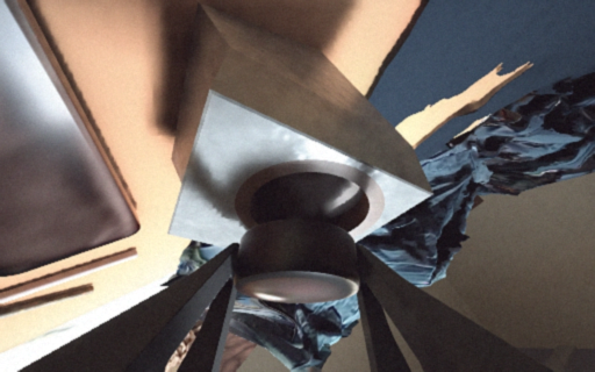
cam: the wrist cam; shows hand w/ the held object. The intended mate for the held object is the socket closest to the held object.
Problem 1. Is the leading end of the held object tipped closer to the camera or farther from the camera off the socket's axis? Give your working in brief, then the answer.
Leading end at [297, 246]
20 mm back along its center line: [296, 290]
If it were straight, that would be at [296, 289]
The difference has a component of 0.9 px farther from the camera
At about 0.75 px/mm, that's 0.9 / 0.75 = 1.2 mm
Its rear end leans asin(1.2 / 20) = 3° that way, so its leading end points closer to the camera
Answer: closer
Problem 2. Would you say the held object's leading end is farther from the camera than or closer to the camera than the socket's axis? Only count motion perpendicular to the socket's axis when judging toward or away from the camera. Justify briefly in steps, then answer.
Leading end at [297, 246], socket at [308, 212]
Gap along the axis ≈ 10.2 mm
Pushed straight in, it lands at [297, 227]
Its miss has a component of 14.7 px farther from the camera
Scale that way ≈ 1.11 px/mm
Offset = 14.7 / 1.11 = 13.2 mm
Answer: farther
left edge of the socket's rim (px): [250, 212]
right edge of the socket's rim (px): [368, 212]
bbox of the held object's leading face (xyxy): [240, 218, 354, 265]
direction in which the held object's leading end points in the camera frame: [0.02, -0.80, 0.60]
